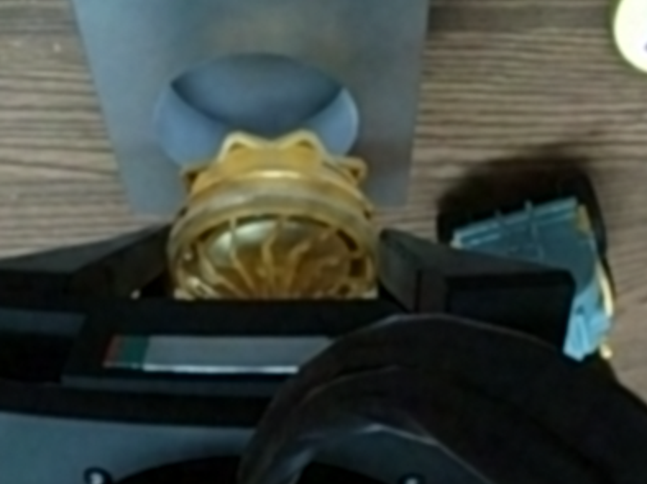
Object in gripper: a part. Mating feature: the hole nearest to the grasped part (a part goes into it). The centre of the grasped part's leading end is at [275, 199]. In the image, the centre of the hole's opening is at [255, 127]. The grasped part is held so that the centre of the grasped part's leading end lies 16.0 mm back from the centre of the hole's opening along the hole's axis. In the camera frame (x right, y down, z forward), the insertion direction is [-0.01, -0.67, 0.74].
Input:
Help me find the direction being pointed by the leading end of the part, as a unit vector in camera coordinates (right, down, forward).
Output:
[-0.01, -0.60, 0.80]
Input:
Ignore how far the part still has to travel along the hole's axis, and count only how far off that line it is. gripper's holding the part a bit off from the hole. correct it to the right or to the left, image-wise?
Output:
to the left
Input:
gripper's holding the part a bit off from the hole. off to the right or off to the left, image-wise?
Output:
to the right
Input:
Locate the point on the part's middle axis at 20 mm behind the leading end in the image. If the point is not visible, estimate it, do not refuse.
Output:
[275, 261]
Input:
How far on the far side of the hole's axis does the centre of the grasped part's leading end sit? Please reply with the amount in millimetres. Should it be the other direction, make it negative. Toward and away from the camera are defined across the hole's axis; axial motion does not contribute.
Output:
9.7
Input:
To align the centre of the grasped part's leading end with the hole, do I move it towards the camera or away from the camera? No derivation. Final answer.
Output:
Towards
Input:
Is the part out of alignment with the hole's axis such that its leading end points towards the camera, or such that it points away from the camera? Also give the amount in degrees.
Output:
5 degrees away
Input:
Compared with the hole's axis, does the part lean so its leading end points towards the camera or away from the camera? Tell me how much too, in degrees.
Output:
5 degrees away
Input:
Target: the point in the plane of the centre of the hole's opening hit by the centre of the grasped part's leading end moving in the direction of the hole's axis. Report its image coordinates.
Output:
[275, 152]
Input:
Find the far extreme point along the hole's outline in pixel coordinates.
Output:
[255, 190]
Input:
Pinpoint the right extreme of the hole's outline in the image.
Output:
[358, 128]
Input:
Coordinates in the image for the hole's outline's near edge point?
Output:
[255, 51]
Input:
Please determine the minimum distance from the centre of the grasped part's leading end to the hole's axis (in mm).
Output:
11.1
